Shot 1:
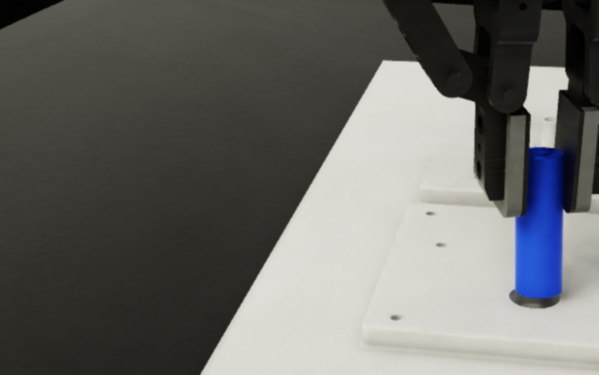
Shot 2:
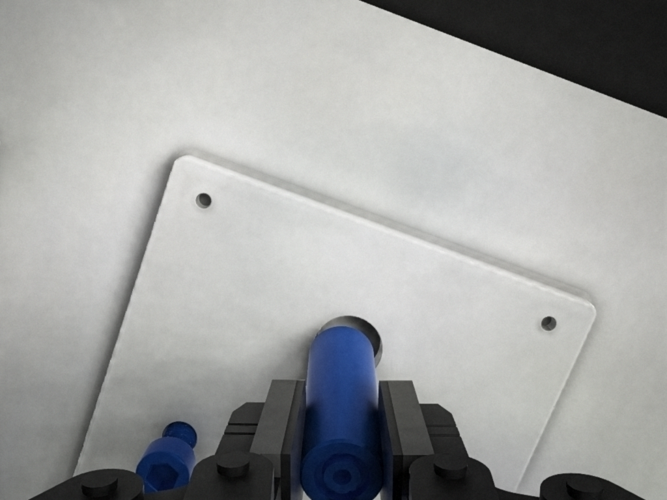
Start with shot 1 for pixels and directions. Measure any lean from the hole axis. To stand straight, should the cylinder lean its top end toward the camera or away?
toward

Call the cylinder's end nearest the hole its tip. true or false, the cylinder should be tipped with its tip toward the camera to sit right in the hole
false

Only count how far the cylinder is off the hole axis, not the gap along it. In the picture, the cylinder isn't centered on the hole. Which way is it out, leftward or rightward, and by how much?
Rightward, 1 mm

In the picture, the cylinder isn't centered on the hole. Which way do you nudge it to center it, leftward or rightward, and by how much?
Leftward, 1 mm

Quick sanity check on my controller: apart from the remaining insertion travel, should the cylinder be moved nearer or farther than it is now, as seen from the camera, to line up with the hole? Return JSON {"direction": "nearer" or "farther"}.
{"direction": "nearer"}

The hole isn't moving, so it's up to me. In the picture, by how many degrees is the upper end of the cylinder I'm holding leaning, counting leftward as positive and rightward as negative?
2°
